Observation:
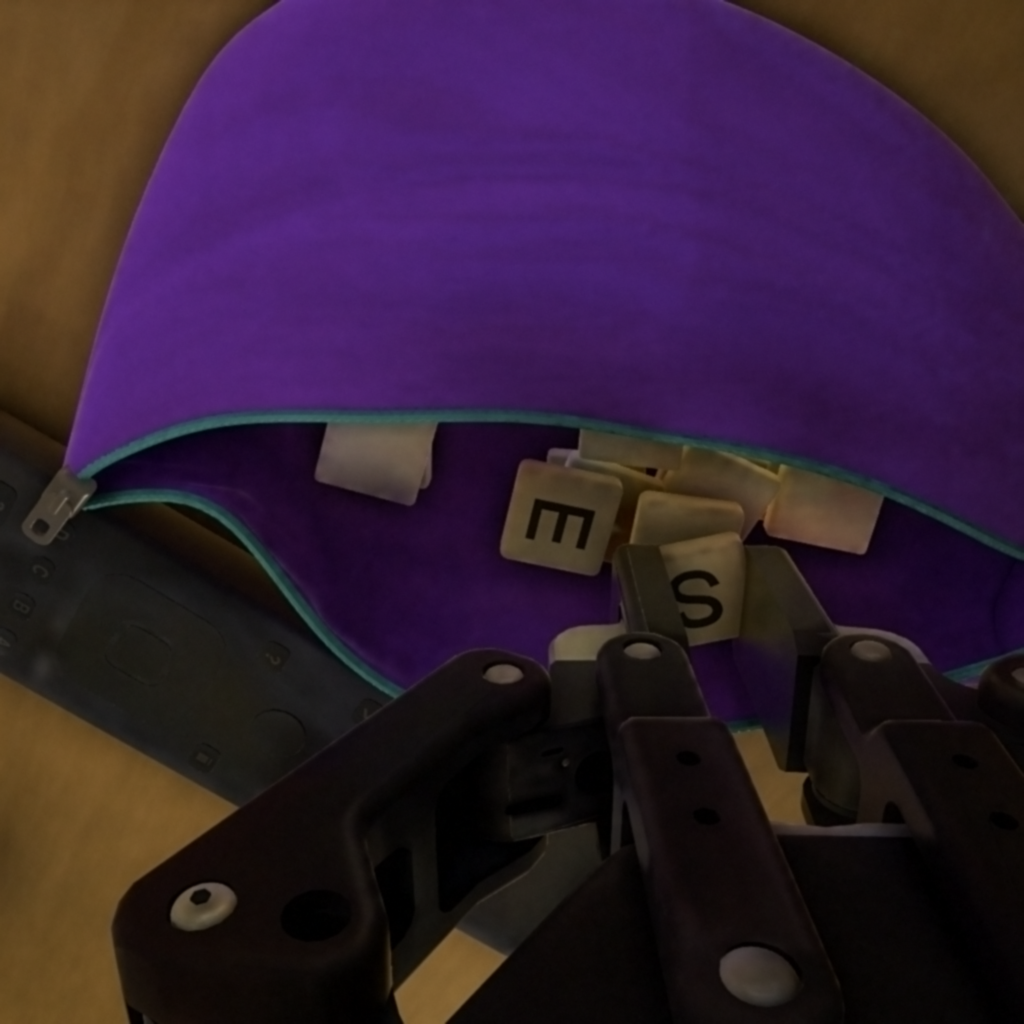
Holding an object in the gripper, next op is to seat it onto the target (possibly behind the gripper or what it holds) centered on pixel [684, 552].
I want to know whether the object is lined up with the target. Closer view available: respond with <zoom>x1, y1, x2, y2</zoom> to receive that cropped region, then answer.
<zoom>520, 460, 770, 710</zoom>
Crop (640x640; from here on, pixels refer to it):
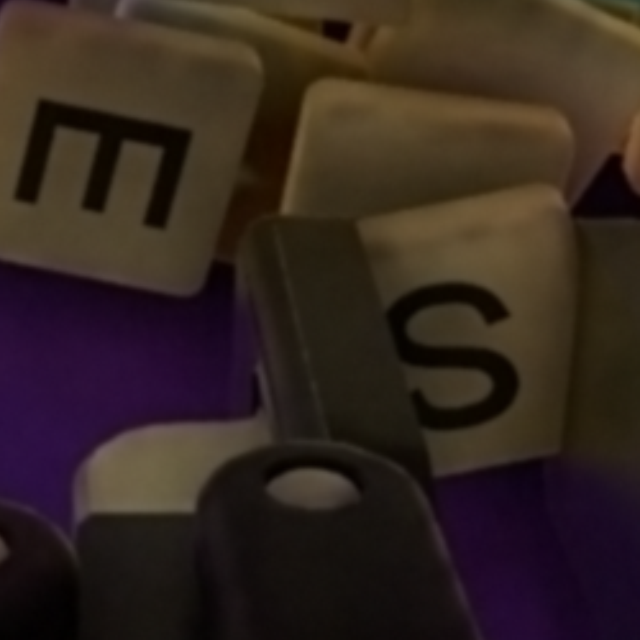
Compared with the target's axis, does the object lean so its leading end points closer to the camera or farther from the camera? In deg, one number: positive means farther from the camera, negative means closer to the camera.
1.2
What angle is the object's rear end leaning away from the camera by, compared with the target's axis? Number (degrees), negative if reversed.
-1.2
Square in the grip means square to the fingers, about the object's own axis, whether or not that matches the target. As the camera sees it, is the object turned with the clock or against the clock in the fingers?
against
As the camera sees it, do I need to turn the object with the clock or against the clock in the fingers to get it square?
with
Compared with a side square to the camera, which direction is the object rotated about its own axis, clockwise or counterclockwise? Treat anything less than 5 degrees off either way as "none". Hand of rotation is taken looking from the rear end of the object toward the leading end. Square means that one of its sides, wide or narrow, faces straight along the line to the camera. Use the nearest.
clockwise
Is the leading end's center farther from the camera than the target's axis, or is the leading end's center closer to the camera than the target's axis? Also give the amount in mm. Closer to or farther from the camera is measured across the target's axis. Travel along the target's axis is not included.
farther, 3.2 mm
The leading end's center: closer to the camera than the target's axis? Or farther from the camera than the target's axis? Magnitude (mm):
farther, 3.2 mm
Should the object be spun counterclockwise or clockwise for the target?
Clockwise
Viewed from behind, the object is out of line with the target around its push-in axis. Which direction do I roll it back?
Clockwise
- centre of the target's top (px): (420, 237)
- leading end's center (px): (440, 324)
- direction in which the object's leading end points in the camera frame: [0.01, -0.40, 0.91]
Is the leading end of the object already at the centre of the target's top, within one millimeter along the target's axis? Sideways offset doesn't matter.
no
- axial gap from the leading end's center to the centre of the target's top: 6.8 mm
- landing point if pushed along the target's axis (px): (427, 277)
